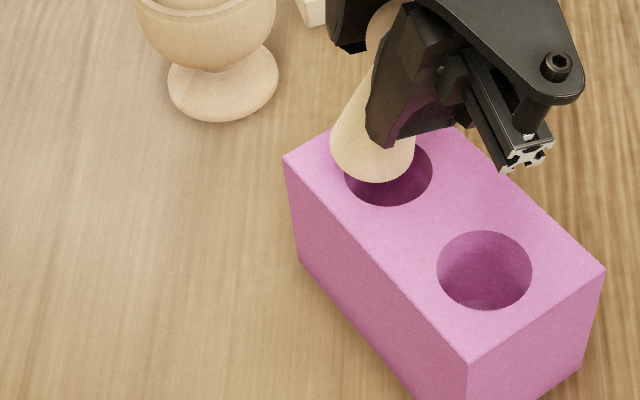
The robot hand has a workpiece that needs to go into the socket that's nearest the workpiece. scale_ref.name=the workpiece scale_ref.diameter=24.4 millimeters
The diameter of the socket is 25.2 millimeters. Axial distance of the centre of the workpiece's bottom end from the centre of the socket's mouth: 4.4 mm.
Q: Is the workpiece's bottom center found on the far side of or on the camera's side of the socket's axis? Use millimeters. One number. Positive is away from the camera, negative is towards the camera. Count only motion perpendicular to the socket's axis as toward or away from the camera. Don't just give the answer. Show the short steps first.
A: Bottom at [371, 145], socket at [388, 170]
Gap along the axis ≈ 4.4 mm
Pushed straight in, it lands at [372, 155]
Its miss has a component of 16.2 px away from the camera
Scale that way ≈ 2.73 px/mm
Offset = 16.2 / 2.73 = 5.9 mm
Final answer: 5.9

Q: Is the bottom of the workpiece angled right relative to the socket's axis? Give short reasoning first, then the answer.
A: Bottom at [371, 145]
10 mm back along its center line: [378, 127]
If it were straight, that would be at [370, 122]
The difference has a component of 7.3 px right
At about 3.62 px/mm, that's 7.3 / 3.62 = 2.0 mm
Its rear end leans asin(2.0 / 10) = 12° that way, so its bottom points left
Final answer: No

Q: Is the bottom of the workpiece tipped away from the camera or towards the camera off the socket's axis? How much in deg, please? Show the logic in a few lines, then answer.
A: Bottom at [371, 145]
10 mm back along its center line: [378, 127]
If it were straight, that would be at [370, 122]
The difference has a component of 4.0 px towards the camera
At about 2.75 px/mm, that's 4.0 / 2.75 = 1.5 mm
Its rear end leans asin(1.5 / 10) = 9° that way, so its bottom points away from the camera
Final answer: 9 degrees away
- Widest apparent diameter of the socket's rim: 89 px
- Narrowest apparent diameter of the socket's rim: 69 px
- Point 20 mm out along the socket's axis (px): [386, 125]
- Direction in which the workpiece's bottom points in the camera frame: [-0.13, 0.47, 0.87]
